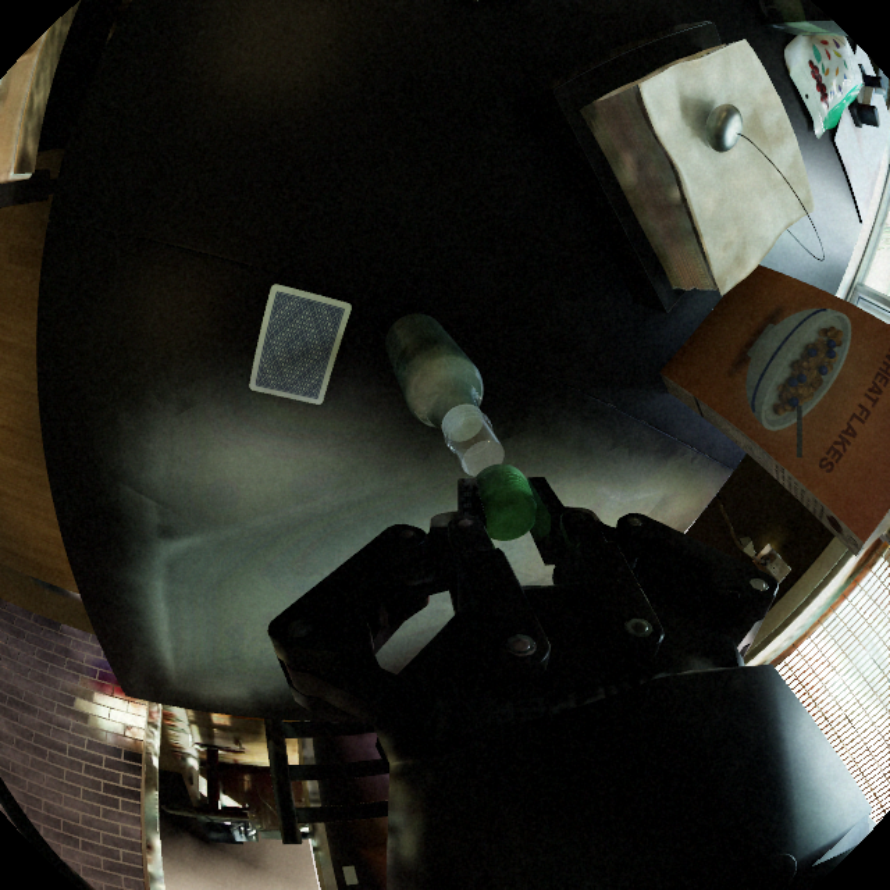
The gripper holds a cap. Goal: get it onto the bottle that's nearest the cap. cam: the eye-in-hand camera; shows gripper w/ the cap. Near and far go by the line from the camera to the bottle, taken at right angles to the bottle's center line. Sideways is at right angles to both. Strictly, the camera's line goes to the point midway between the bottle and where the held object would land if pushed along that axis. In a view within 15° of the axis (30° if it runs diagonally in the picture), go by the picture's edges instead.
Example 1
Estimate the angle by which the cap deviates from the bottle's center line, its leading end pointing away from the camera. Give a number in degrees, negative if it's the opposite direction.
16
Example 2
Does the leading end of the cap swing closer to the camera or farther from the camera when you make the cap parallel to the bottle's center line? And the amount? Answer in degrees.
Closer, 16 degrees
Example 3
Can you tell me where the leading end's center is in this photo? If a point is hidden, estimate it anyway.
(499,488)
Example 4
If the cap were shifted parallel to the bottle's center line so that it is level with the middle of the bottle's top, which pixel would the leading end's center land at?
(487,468)
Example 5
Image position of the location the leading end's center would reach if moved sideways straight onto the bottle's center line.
(494,479)
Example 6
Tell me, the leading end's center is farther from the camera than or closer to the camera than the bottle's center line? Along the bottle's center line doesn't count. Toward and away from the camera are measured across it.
Farther
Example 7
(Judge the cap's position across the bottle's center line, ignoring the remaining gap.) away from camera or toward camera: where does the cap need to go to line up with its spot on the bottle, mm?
toward camera, 6.6 mm
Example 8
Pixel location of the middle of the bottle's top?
(483,458)
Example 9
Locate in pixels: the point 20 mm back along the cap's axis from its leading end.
(506,513)
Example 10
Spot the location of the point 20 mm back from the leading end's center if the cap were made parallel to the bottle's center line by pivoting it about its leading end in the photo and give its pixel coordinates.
(516,520)
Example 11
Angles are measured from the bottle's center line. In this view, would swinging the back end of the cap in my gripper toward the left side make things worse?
Yes
